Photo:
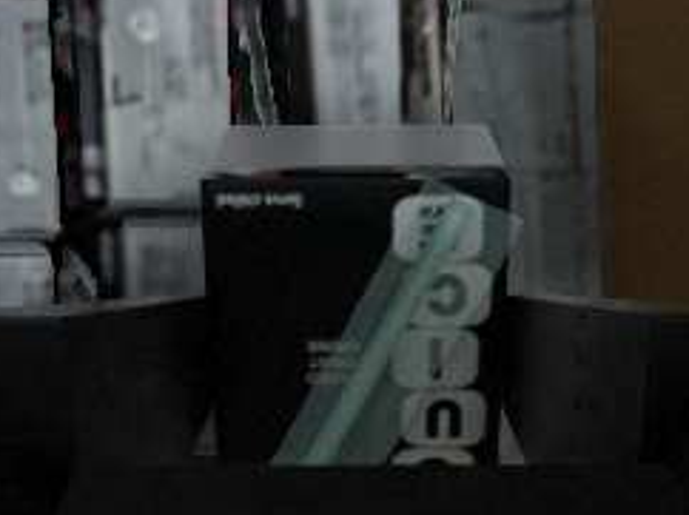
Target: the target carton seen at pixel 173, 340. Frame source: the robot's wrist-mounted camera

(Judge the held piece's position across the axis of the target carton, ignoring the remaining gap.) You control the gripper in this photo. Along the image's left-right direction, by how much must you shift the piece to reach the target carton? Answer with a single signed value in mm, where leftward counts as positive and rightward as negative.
+37 mm
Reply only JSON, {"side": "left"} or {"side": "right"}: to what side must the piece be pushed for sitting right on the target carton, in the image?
{"side": "left"}
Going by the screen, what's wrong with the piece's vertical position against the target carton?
It's high
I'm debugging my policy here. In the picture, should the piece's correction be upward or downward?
Downward
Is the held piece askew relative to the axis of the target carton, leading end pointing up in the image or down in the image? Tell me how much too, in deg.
up, 11°
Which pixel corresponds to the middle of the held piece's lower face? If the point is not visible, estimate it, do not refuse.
(356,277)
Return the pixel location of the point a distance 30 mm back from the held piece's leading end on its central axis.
(356,350)
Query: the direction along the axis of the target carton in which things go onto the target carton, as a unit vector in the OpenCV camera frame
[0.02, -0.14, 0.99]
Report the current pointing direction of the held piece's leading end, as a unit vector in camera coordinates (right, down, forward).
[0.02, -0.33, 0.94]
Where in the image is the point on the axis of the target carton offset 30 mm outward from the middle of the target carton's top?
(141,388)
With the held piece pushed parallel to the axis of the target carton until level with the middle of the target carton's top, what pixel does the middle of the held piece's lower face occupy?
(356,266)
